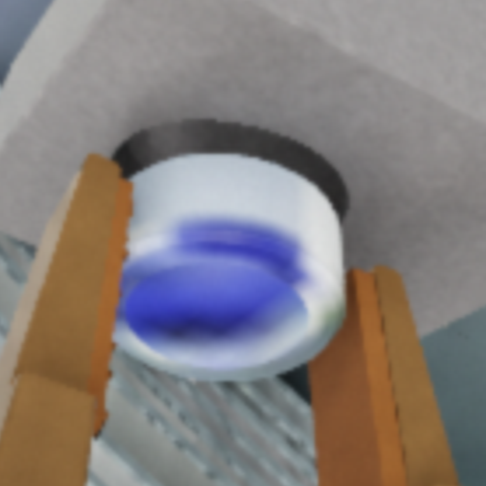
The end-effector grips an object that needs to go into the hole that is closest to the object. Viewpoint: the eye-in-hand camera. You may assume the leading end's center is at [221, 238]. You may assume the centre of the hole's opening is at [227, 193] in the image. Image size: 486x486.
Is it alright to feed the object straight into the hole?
No. Tilt the object's back end 4.7° left and 12.2° farther from the camera, pivoting on its leading end. Then push it straight in.
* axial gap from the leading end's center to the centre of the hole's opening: 6.9 mm
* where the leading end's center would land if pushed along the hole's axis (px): [229, 195]
